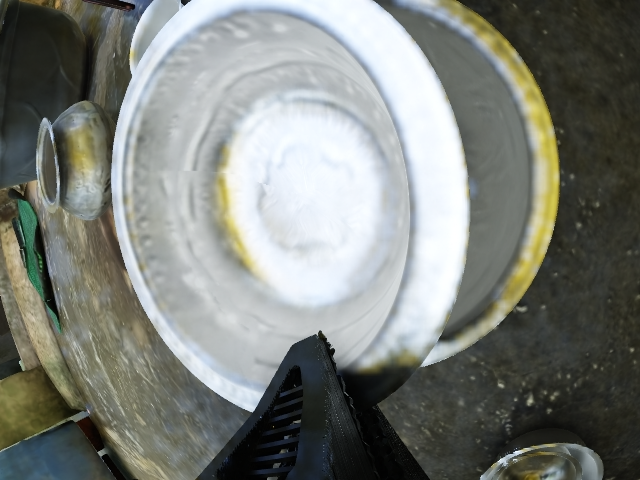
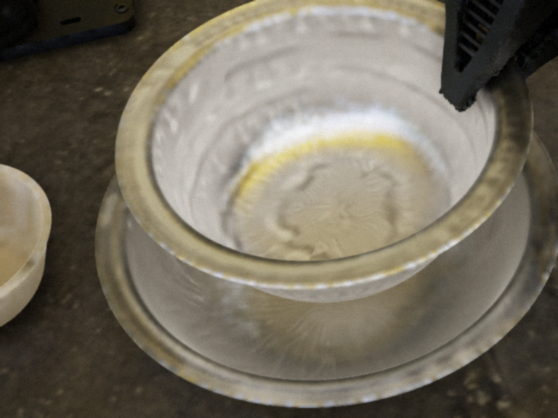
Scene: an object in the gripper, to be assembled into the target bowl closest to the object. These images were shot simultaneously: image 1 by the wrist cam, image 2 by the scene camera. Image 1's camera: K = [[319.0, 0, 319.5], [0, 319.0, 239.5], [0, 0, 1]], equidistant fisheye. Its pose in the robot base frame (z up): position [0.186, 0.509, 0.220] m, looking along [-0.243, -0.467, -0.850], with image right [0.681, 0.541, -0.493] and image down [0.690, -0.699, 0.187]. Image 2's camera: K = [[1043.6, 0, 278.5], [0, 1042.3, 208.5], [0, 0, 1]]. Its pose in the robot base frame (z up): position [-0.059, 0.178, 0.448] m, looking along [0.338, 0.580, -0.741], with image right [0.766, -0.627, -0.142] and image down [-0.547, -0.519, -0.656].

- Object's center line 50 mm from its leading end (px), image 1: [233, 205]
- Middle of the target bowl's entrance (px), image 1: [331, 176]
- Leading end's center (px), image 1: [304, 195]
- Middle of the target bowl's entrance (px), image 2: [321, 203]
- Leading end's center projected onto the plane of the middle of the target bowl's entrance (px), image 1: [312, 194]
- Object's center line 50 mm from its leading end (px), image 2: [322, 138]
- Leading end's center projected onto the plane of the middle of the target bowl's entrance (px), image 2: [336, 222]
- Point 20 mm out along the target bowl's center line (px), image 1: [311, 177]
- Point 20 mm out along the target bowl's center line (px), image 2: [316, 175]

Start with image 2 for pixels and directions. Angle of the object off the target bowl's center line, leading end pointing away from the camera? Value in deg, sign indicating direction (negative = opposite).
+1

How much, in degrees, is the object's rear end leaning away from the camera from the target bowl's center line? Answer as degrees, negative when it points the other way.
-1
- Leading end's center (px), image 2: [335, 211]

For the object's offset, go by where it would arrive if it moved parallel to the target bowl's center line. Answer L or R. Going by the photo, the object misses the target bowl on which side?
R

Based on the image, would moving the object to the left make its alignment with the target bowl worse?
No

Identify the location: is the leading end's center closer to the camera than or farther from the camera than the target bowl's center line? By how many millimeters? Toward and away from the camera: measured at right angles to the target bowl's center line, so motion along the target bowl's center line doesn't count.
Closer, 13.8 mm

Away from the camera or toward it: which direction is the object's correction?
Away from the camera.
